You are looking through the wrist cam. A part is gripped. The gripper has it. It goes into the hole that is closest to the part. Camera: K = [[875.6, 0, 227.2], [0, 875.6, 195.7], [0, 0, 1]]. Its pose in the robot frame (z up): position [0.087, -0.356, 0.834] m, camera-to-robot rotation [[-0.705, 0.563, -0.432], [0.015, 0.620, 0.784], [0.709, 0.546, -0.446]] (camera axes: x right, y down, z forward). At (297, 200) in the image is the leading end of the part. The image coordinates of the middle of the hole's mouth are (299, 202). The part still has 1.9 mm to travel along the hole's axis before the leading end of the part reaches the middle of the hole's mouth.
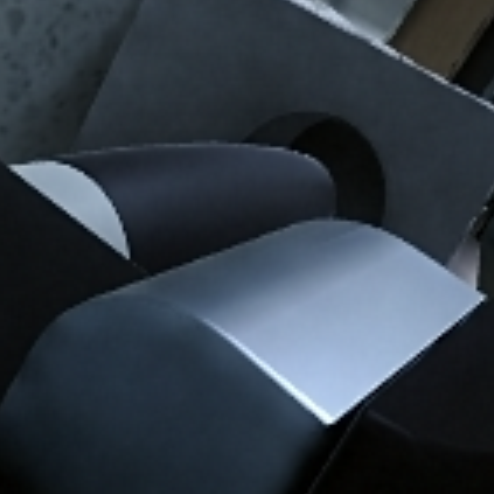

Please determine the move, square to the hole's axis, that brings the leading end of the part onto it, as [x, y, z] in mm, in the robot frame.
[0.3, 0.3, 0.1]
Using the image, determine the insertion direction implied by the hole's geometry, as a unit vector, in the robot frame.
[-0.66, 0.71, -0.25]
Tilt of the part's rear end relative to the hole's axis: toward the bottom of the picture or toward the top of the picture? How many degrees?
4 degrees down
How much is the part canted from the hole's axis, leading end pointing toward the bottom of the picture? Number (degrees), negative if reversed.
-4
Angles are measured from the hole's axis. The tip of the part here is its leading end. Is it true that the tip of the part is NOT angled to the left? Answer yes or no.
yes
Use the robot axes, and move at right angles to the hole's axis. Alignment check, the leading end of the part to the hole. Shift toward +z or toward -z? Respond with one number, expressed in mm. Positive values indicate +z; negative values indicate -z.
0
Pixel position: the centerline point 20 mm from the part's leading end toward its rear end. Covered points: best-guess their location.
(224, 221)
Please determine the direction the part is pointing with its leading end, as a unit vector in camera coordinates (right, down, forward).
[0.52, -0.13, 0.84]
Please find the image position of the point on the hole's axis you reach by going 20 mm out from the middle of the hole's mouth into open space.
(264, 213)
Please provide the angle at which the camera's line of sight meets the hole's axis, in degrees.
13
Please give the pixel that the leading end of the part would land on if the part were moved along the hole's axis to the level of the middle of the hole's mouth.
(300, 199)
